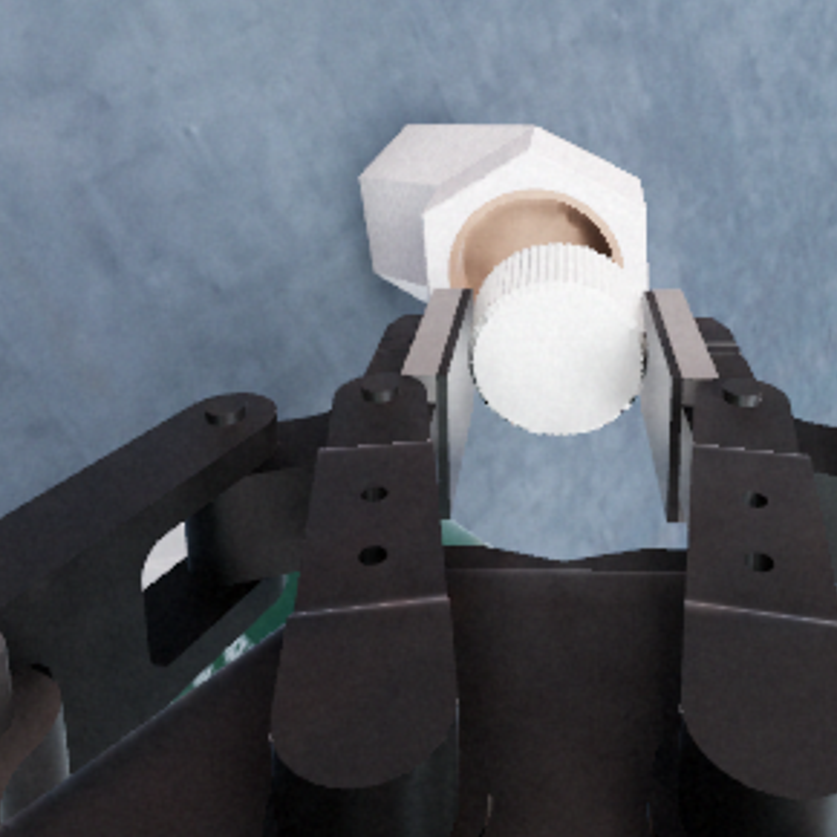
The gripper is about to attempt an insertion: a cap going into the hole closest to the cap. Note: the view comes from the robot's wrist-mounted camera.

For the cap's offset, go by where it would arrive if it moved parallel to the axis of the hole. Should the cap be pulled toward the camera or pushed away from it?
pushed
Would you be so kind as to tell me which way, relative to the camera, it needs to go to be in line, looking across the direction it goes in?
Away from the camera
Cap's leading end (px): [558, 319]
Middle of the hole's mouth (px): [535, 273]
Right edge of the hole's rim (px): [614, 282]
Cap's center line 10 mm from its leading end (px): [557, 350]
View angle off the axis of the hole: 22°
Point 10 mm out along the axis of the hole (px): [532, 292]
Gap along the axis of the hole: 23.4 mm
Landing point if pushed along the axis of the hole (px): [561, 271]
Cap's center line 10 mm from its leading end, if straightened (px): [556, 344]
